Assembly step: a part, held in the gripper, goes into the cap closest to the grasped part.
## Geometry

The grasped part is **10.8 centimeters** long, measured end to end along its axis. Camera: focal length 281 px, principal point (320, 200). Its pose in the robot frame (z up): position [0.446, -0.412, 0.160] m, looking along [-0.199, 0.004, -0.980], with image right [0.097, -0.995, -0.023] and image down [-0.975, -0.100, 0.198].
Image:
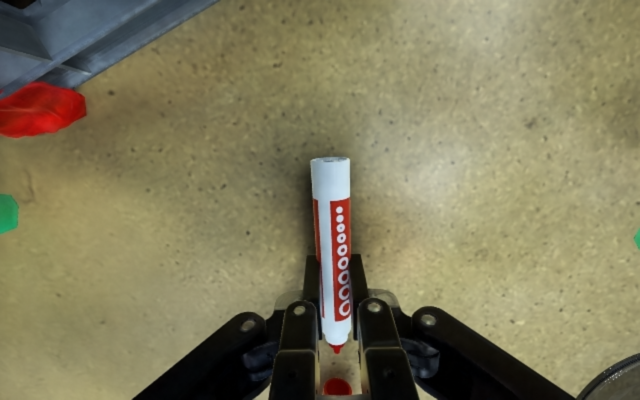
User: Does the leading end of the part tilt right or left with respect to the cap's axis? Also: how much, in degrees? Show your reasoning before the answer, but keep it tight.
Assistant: Leading end at (337, 351)
50 mm back along its center line: (334, 271)
If it were straight, that would be at (347, 269)
The difference has a component of 12.7 px left
At about 1.94 px/mm, that's 12.7 / 1.94 = 6.5 mm
Its tail end leans asin(6.5 / 50) = 7° that way, so its leading end points right
=> 7° right

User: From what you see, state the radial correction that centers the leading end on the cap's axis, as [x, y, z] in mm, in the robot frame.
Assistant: [0.0, -3.1, 0.6]

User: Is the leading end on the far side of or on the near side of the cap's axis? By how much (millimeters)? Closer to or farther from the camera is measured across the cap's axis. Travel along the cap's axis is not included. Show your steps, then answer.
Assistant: Leading end at (337, 351), cap at (337, 389)
Gap along the axis ≈ 24.1 mm
Pushed straight in, it lands at (332, 387)
Its miss has a component of 0.3 px to the far side
Scale that way ≈ 1.46 px/mm
Offset = 0.3 / 1.46 = 0.2 mm
=> 0.2 mm to the far side

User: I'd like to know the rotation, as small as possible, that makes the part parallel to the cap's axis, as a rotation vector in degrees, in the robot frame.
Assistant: [0, 4, -8]

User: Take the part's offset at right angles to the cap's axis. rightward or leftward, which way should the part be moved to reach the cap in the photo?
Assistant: rightward

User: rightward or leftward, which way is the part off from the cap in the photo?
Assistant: leftward

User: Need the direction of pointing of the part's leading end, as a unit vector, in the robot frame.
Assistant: [-0.99, -0.14, -0.07]

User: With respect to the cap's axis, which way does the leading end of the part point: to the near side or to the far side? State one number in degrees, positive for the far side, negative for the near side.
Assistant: 5
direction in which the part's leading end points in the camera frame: [0.05, 0.96, 0.26]
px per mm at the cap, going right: 1.8
